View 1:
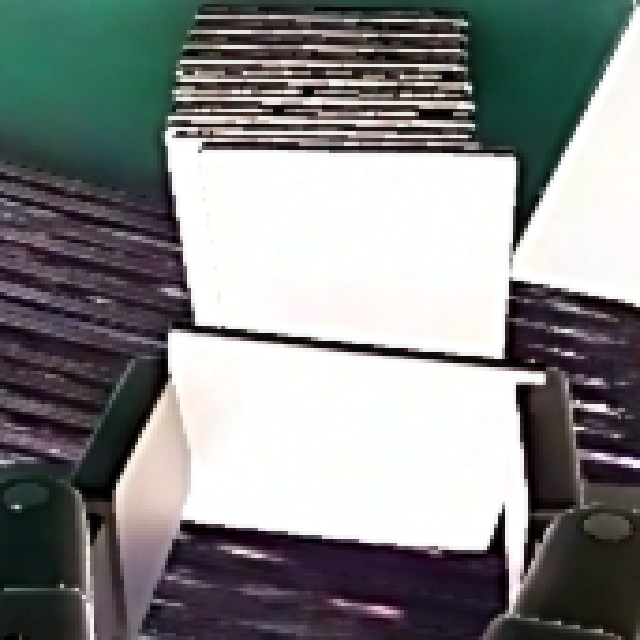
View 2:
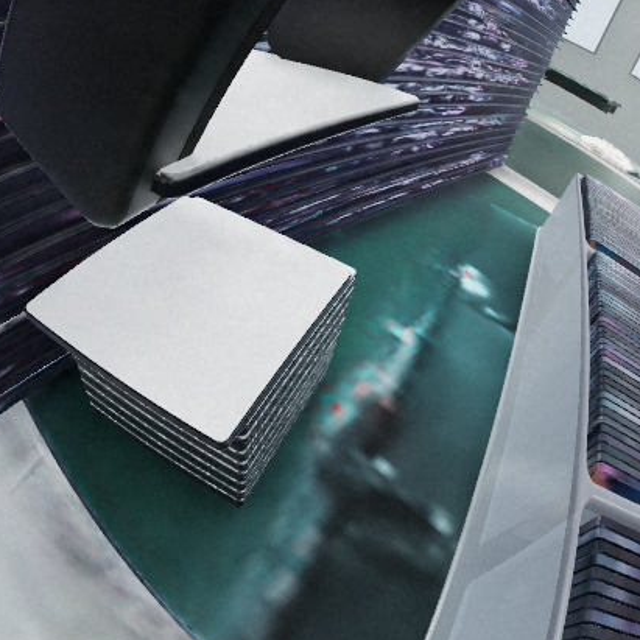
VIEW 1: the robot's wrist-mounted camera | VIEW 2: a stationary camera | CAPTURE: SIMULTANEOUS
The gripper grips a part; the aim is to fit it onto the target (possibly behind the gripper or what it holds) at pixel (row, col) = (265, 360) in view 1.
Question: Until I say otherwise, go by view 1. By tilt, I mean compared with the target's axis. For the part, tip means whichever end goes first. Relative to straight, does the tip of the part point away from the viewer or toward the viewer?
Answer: toward
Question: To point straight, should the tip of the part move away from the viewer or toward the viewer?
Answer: away
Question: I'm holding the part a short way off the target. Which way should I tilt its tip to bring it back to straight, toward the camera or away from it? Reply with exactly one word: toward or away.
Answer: away
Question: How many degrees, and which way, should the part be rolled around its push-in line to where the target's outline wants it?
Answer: 7.7° counterclockwise.
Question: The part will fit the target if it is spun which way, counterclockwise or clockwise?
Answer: counterclockwise
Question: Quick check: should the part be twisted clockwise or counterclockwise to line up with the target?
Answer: counterclockwise
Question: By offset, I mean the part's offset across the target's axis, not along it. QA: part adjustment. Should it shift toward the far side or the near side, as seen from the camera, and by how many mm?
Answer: Near side, 1 mm
